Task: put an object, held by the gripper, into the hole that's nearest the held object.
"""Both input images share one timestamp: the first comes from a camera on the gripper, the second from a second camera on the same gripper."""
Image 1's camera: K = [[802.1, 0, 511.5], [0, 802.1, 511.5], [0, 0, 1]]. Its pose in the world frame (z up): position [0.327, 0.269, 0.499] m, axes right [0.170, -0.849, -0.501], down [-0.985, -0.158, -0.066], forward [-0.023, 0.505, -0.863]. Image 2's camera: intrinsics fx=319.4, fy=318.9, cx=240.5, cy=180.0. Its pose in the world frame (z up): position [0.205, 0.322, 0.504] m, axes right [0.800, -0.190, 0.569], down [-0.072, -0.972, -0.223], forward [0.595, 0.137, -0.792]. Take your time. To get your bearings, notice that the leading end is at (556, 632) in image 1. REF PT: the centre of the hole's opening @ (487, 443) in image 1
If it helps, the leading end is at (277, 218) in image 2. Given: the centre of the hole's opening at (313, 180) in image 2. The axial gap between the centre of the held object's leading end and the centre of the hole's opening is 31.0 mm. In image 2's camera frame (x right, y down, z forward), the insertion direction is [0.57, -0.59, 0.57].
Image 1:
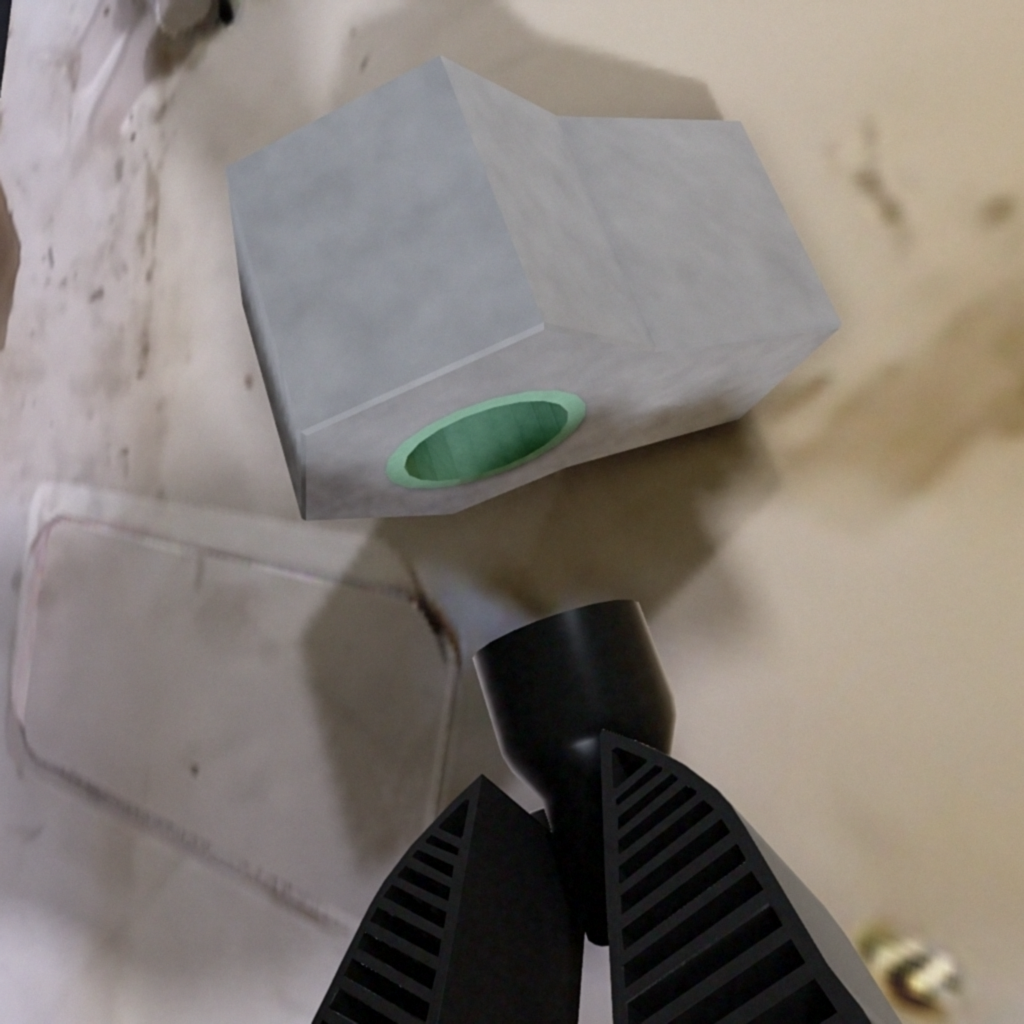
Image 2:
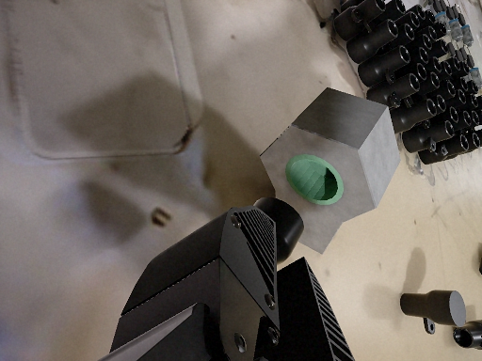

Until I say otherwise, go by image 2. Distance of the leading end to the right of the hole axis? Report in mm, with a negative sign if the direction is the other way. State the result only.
-2.5
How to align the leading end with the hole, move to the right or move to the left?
right
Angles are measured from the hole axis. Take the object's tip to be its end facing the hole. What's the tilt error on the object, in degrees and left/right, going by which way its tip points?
3° left
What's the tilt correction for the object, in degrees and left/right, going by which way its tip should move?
3° right
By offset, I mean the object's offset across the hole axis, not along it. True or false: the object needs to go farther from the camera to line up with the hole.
False
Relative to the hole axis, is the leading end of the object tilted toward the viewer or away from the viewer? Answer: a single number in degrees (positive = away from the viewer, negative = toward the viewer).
3
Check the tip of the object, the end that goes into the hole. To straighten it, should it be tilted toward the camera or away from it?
Toward the camera
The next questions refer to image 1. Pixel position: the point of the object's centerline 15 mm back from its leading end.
(589, 730)
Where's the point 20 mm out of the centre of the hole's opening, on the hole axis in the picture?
(528, 561)
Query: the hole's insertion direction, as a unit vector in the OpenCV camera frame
[-0.32, -0.91, 0.26]
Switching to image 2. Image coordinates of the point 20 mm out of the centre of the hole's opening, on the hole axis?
(295, 204)
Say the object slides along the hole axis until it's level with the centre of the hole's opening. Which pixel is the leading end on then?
(307, 180)
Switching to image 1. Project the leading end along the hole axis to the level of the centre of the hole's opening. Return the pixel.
(491, 449)
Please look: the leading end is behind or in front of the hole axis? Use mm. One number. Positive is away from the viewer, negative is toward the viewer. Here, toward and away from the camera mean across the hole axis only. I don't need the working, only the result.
3.4
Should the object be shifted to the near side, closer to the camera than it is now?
Yes
